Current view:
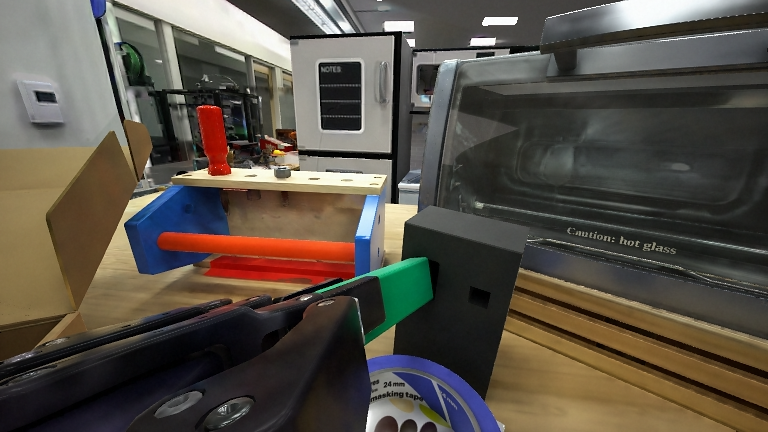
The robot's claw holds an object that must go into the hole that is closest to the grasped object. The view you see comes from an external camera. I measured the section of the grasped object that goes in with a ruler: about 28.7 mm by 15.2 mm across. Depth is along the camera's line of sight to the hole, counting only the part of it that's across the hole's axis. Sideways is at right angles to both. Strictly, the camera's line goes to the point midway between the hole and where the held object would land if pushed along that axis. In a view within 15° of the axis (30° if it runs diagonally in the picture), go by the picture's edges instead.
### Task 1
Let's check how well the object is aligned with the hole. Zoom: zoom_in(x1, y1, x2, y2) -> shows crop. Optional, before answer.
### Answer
zoom_in(340, 210, 460, 330)
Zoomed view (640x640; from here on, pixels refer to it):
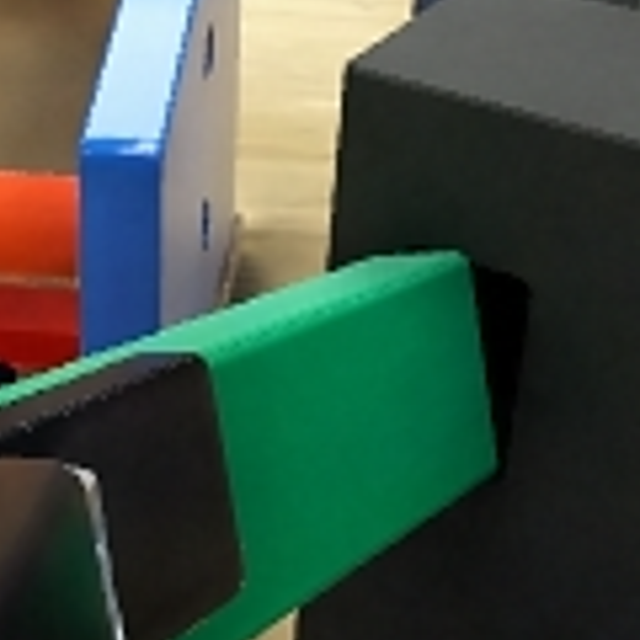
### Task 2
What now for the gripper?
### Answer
Swing the object's rear end 10° right and 9° away from the camera, pivoting on its leading end. Twist it 21° clockwise, as seen from its rear end. Move the object 2.3 mm right. Then push it straight in.
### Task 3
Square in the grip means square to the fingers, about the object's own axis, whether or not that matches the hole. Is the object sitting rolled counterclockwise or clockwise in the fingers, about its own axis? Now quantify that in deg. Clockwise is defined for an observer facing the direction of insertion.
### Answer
Clockwise, 2°
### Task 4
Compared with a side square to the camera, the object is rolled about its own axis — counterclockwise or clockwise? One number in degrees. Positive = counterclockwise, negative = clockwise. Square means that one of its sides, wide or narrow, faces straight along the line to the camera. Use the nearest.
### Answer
-23
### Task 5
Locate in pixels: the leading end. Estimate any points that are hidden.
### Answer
x=431, y=363
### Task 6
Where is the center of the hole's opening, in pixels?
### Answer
x=453, y=365
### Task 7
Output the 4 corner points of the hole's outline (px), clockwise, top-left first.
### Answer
x=403, y=240, x=533, y=282, x=503, y=488, x=381, y=441
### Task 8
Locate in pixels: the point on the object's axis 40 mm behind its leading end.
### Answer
x=264, y=448
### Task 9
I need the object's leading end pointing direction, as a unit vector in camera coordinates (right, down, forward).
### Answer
[0.56, -0.05, 0.83]
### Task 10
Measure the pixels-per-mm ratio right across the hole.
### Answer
7.8
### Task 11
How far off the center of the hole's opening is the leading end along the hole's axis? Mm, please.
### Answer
3.6 mm
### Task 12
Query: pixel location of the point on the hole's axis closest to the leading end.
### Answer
x=442, y=378
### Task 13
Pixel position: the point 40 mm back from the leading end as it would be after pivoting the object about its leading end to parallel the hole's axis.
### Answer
x=283, y=532
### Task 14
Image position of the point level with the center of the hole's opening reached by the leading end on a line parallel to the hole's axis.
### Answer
x=442, y=350
